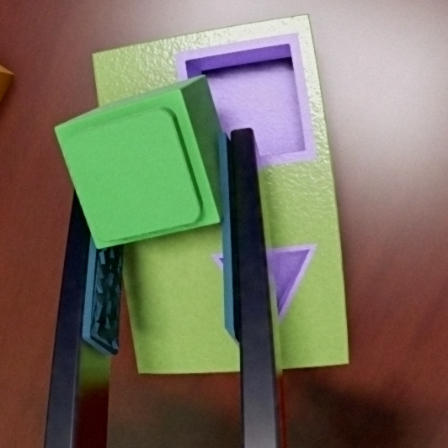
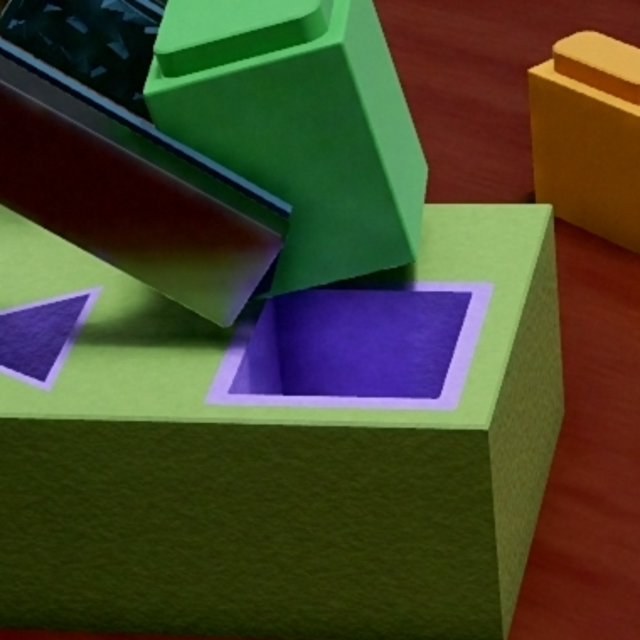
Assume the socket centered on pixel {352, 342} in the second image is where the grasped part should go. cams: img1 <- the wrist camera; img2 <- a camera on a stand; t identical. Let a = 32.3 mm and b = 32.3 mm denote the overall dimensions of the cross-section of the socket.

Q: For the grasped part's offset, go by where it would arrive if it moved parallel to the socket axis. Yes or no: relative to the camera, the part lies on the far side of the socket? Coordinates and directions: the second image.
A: Yes
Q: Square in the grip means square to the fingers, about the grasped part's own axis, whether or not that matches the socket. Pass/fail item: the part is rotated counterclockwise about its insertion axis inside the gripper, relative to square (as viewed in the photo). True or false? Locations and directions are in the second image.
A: True
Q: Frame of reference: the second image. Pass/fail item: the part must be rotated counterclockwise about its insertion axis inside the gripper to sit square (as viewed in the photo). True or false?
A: False
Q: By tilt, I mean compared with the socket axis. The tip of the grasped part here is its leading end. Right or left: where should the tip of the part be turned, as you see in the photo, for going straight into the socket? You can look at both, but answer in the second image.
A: left
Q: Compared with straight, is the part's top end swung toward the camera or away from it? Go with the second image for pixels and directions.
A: The top end is swung away from the camera.
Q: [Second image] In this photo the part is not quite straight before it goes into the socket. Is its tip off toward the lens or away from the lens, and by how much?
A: Toward the lens, 2°
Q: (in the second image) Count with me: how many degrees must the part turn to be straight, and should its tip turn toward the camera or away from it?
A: 2 degrees, away from the camera.
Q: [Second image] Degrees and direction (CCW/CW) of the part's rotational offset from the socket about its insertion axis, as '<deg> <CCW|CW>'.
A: 7 CCW
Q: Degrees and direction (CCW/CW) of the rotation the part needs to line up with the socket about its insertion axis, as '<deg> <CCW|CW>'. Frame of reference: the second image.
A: 7 CW
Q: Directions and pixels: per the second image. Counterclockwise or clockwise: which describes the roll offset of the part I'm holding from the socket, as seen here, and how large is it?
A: Counterclockwise, 7°.
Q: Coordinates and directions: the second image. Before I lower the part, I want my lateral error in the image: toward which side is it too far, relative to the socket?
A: The left.
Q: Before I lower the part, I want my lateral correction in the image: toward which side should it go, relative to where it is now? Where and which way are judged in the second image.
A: The right.
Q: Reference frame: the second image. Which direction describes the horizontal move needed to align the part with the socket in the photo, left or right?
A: Right
